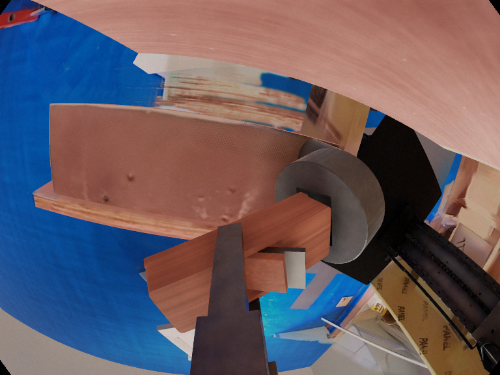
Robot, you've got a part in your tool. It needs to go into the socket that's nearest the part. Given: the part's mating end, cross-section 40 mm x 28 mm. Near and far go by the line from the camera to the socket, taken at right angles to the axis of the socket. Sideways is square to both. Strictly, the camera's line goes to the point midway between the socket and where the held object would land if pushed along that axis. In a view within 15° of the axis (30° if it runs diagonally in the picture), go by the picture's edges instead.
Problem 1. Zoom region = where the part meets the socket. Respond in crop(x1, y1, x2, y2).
crop(100, 95, 380, 375)
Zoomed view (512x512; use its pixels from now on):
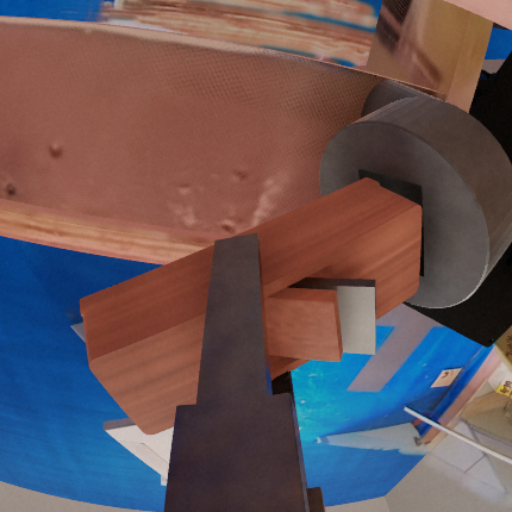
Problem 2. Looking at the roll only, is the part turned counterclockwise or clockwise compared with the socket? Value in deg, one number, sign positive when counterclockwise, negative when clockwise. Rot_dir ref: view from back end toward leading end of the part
-2.1
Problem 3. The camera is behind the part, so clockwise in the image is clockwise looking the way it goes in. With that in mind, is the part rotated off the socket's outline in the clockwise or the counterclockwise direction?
It's rotated off in the clockwise direction.
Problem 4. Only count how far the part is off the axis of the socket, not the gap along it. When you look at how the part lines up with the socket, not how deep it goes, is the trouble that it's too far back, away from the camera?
No
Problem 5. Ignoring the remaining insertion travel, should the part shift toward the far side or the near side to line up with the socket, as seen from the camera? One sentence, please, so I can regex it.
It should shift toward the far side.
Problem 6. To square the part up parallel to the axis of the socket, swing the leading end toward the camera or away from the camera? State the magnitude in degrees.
Away, 4.2 degrees
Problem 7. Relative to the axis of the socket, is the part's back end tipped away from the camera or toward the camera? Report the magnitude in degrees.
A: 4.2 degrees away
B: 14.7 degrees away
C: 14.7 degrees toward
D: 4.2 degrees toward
A
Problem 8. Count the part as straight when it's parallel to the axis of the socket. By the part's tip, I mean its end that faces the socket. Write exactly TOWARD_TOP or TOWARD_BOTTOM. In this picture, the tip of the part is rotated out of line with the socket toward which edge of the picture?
TOWARD_BOTTOM
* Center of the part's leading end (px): (393, 234)
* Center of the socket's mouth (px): (392, 223)
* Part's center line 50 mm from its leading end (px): (277, 297)
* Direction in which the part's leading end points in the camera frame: [0.87, -0.34, 0.36]
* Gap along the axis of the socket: 4.9 mm
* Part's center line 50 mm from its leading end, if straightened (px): (292, 314)
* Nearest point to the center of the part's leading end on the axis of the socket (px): (384, 230)
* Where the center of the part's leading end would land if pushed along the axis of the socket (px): (401, 228)
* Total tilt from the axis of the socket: 9.2 degrees
